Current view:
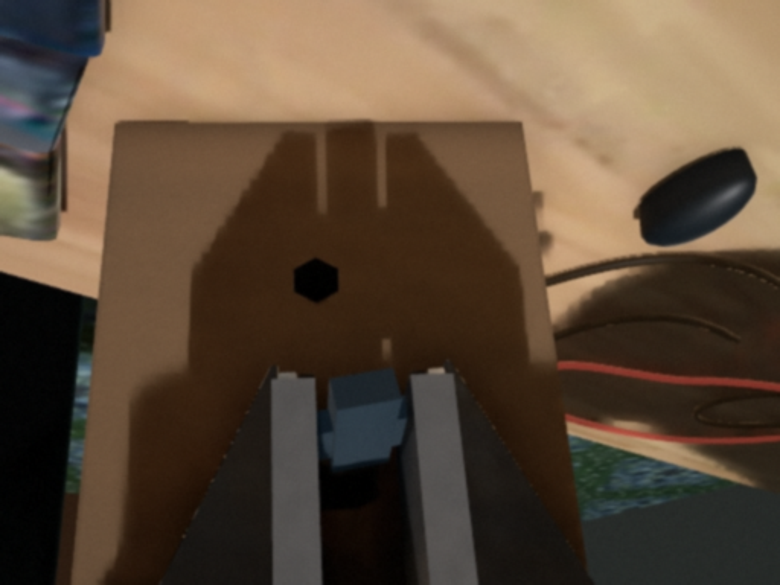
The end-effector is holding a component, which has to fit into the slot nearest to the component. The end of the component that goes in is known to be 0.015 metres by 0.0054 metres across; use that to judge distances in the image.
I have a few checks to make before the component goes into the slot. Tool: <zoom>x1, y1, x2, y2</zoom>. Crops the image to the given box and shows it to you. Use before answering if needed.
<zoom>140, 235, 490, 585</zoom>
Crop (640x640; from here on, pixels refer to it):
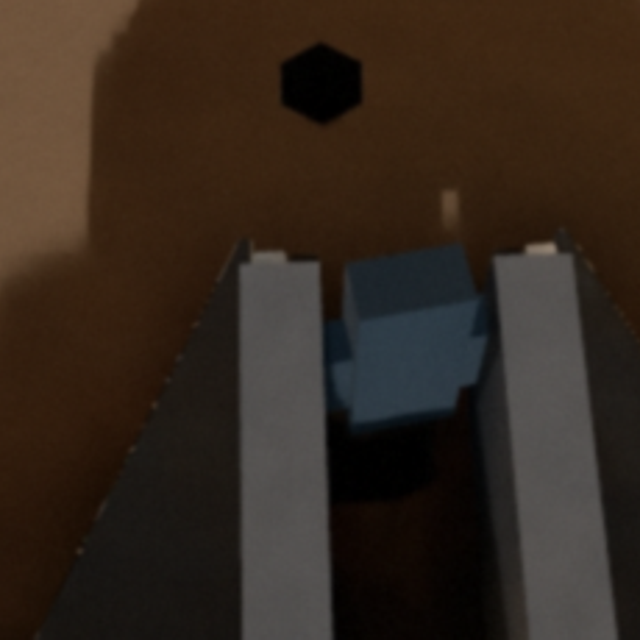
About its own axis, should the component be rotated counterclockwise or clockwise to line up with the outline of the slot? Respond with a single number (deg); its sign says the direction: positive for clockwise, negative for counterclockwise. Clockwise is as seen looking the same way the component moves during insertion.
+9.6
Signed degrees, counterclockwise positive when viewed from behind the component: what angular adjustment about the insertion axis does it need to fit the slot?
-9.6
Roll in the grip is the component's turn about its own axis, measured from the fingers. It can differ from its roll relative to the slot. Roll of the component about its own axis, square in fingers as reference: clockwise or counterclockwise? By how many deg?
Counterclockwise, 8.9°
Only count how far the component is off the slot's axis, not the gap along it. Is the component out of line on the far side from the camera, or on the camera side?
On the far side from the camera, 2.8 mm.
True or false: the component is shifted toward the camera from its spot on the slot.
False
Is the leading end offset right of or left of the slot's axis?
Right
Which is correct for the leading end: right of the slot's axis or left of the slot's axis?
Right
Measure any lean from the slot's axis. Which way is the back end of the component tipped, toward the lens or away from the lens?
Away from the lens
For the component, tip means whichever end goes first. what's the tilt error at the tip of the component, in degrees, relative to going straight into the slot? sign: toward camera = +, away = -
+5.5°
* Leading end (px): (396, 397)
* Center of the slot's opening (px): (329, 451)
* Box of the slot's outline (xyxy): [223, 398, 435, 505]
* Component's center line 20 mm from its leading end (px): (407, 298)
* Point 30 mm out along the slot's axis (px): (329, 346)
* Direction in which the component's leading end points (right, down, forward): [-0.07, 0.53, 0.85]
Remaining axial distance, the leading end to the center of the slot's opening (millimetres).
Can't tell exactly from nearly end-on: roughly 3 to 19 mm. A look from the side would help.
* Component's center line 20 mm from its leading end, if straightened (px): (405, 321)
